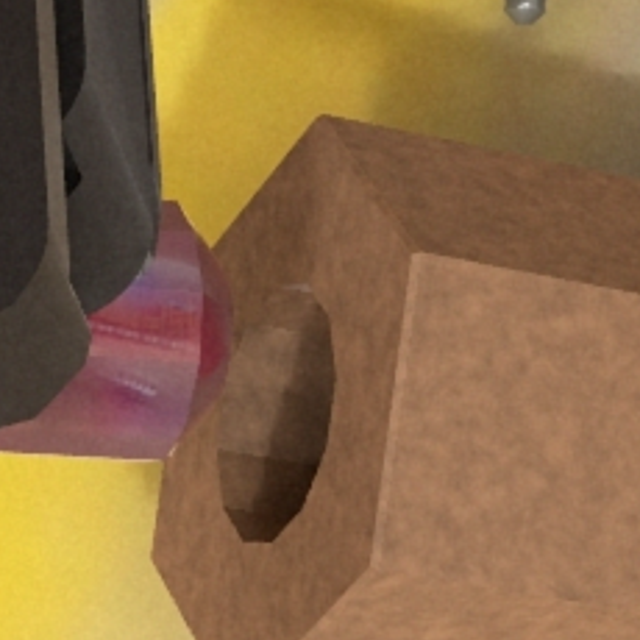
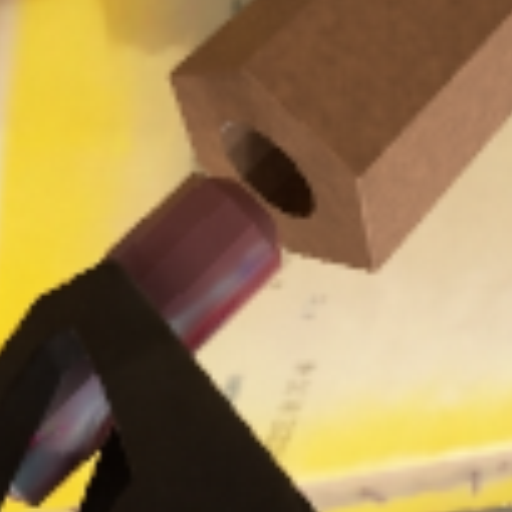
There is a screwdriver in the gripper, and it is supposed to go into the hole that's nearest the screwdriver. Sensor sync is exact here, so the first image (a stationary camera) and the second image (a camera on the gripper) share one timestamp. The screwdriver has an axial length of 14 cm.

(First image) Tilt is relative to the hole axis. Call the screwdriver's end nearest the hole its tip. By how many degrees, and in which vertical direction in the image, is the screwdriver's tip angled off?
6° up

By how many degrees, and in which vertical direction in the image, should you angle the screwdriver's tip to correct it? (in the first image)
6° down

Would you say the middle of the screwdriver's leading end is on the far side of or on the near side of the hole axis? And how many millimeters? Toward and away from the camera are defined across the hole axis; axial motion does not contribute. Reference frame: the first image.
near side, 5.7 mm

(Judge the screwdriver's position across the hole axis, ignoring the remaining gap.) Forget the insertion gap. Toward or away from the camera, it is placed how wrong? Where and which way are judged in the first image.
Too much toward the camera

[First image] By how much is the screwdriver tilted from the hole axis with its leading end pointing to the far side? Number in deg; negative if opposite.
-5

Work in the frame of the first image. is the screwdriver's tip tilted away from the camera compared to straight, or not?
no
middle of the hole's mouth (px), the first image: (275, 413)
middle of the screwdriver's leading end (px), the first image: (209, 335)
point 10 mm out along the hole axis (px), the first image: (162, 393)
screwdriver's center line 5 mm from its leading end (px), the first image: (148, 331)
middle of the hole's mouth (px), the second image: (266, 170)
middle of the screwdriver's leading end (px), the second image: (252, 206)
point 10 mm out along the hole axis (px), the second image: (228, 209)
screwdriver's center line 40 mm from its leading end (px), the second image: (64, 385)
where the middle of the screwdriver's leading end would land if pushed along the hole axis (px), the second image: (288, 168)
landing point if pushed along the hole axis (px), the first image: (315, 354)
